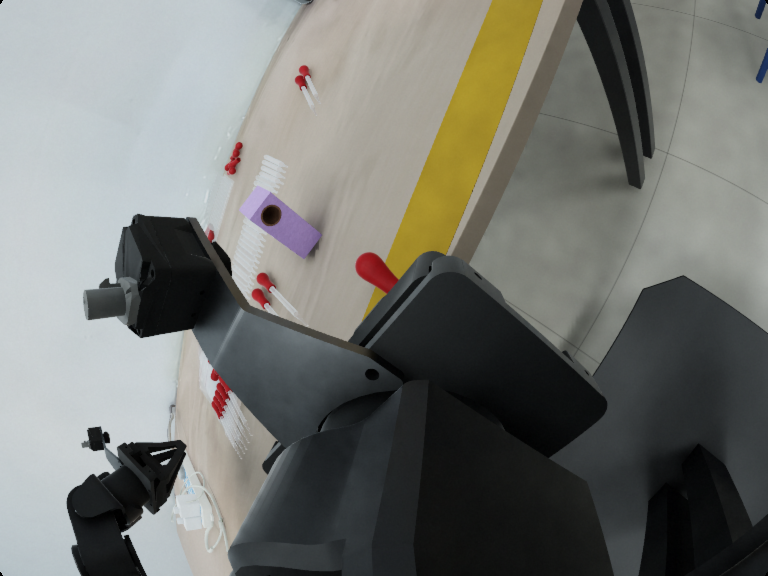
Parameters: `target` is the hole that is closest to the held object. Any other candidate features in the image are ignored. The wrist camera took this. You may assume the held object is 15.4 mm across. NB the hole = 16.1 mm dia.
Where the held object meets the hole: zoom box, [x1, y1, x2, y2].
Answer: [210, 130, 400, 320]
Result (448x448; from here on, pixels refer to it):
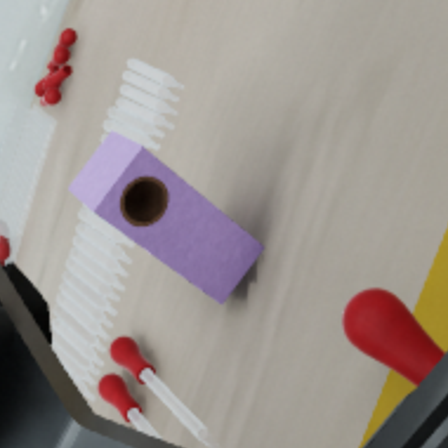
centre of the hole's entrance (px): [144, 201]
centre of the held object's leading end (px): [350, 299]
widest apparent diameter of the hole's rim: 44 px
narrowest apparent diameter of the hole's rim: 39 px
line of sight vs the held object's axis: 78°
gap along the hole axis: 128.0 mm
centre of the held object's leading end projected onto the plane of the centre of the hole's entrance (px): [158, 181]

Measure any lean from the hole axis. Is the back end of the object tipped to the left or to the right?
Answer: right

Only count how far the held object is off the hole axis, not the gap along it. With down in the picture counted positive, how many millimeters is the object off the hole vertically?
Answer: -6.1 mm

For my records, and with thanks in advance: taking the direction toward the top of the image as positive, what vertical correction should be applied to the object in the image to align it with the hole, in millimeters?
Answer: -6.1 mm

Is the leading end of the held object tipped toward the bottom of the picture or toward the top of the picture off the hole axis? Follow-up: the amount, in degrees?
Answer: up, 31°

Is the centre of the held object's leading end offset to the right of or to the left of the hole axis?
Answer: right

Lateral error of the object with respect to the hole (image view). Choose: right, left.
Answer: Right
